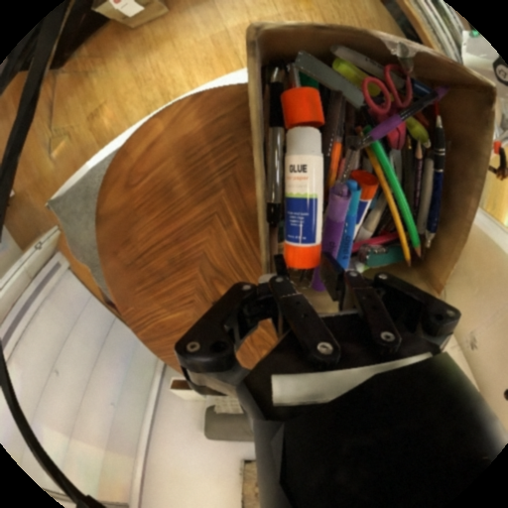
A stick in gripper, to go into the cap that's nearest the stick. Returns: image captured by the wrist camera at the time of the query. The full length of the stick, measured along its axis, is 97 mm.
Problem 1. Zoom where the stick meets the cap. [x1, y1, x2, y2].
[220, 100, 410, 290]
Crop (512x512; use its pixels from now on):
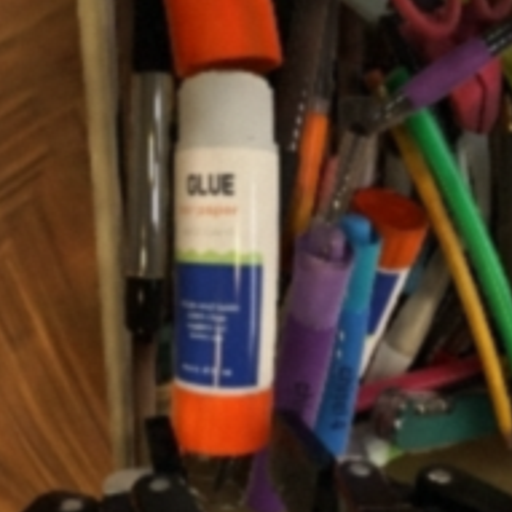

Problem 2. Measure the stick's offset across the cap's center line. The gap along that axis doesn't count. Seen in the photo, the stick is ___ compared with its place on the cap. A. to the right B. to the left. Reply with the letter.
B

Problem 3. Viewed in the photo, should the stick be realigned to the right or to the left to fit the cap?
Right
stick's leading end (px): (224, 81)

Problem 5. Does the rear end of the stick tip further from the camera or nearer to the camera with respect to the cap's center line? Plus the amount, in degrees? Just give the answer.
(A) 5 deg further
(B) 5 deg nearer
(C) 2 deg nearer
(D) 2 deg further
B

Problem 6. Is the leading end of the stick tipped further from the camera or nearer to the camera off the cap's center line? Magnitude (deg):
further, 5 deg
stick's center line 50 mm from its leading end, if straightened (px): (251, 267)
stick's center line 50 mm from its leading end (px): (229, 269)
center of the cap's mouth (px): (229, 69)
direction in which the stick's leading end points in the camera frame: [-0.03, -0.96, -0.27]

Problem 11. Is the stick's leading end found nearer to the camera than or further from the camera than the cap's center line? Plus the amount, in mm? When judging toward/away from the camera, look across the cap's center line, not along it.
Unclear from this view: probably between 2 mm nearer and 12 mm further. I'd look again from closer, or from another side.
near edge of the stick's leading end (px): (222, 68)
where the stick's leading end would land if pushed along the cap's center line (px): (222, 70)

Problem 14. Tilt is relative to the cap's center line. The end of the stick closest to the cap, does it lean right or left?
It leans right.
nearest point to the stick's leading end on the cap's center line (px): (231, 80)
